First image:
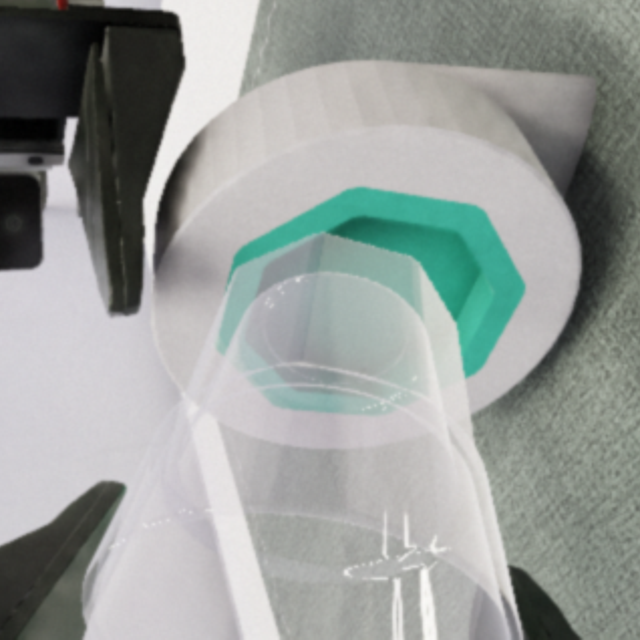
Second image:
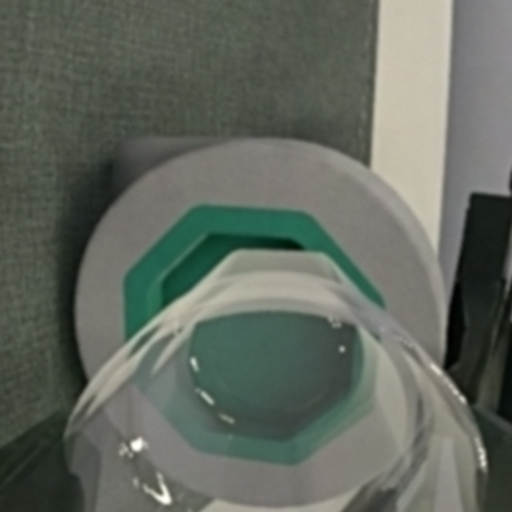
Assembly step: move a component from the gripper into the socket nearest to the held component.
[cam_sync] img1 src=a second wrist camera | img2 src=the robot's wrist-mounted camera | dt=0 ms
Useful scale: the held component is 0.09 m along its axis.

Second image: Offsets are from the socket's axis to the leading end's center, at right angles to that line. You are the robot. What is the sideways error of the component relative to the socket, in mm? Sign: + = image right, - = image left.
+11.2 mm
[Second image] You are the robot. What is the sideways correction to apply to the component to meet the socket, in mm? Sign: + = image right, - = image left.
-11.2 mm
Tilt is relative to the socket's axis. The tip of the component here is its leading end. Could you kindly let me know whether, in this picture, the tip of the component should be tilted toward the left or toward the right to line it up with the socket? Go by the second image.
The tip should be tilted toward the right.
